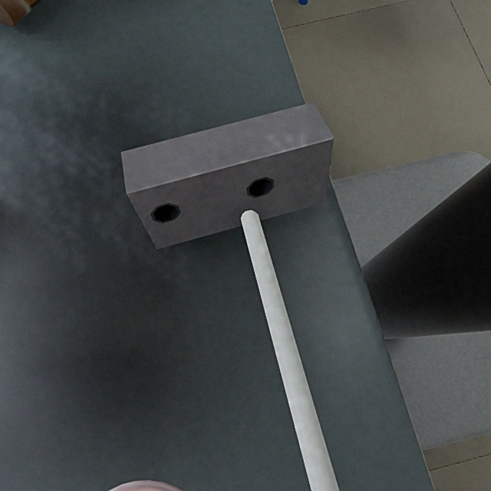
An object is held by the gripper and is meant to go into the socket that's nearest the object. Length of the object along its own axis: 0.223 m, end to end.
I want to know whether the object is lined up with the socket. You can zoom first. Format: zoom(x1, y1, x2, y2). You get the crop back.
zoom(160, 160, 300, 300)
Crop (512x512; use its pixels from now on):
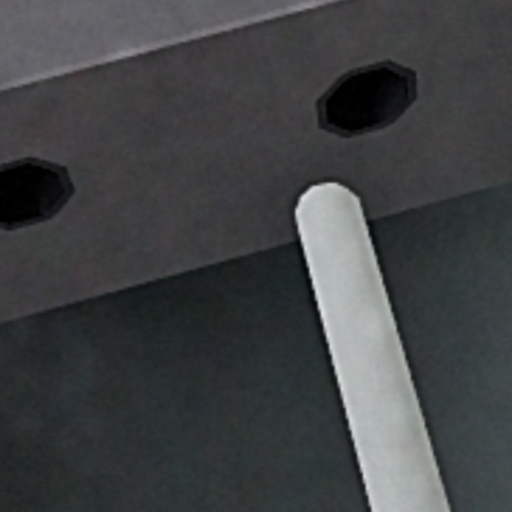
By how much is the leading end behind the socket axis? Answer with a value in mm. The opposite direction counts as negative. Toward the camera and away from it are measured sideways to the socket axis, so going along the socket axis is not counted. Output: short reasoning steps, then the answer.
Leading end at (320, 192), socket at (367, 100)
Gap along the axis ≈ 12.2 mm
Pushed straight in, it lands at (287, 100)
Its miss has a component of 28.8 px toward the viewer
Scale that way ≈ 6.62 px/mm
Offset = 28.8 / 6.62 = 4.4 mm
So: -4.4
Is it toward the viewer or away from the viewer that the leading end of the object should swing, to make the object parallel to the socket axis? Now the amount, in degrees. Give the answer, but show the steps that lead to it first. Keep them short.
If it were straight, the object would be seen about 53° from end-on
It's seen about 52° from end-on
Its back end leans 53 - 52 = 1° toward the viewer, so its leading end points away from the viewer
So: 1° toward
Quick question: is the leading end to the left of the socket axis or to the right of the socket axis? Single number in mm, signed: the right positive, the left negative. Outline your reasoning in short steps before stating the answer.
Leading end at (320, 192), socket at (367, 100)
Gap along the axis ≈ 12.2 mm
Pushed straight in, it lands at (287, 100)
Its miss has a component of 74.3 px to the left
Scale that way ≈ 10.03 px/mm
Offset = 74.3 / 10.03 = 7.4 mm
So: -7.4
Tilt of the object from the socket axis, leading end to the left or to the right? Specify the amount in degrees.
1° left
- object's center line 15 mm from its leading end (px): (366, 318)
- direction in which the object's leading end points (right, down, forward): [-0.27, -0.79, 0.55]
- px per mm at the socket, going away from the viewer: 6.5
